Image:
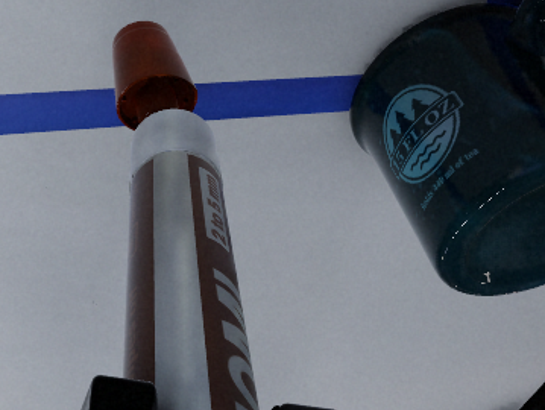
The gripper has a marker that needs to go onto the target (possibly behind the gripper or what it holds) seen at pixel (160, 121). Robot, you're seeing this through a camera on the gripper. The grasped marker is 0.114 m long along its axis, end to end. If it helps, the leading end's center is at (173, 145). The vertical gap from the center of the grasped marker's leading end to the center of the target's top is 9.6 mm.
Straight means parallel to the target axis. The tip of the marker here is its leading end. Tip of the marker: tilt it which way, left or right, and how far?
6° to the left
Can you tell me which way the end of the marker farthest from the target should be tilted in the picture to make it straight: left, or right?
Right
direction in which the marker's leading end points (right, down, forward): [-0.07, -0.47, 0.88]
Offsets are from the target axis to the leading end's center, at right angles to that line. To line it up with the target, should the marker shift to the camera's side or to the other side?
the other side
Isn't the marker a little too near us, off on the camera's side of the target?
Yes
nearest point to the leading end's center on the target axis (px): (168, 152)
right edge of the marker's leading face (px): (214, 137)
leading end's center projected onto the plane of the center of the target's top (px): (165, 114)
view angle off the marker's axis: 30 deg
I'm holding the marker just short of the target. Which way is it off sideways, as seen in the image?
Right.
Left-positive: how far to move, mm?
1 mm
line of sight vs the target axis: 45 deg
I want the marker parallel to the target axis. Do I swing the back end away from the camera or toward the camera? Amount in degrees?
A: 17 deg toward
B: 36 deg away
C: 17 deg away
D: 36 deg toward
C
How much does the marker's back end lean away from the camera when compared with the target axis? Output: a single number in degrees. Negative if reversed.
-17
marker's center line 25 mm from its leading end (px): (177, 216)
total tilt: 18 deg
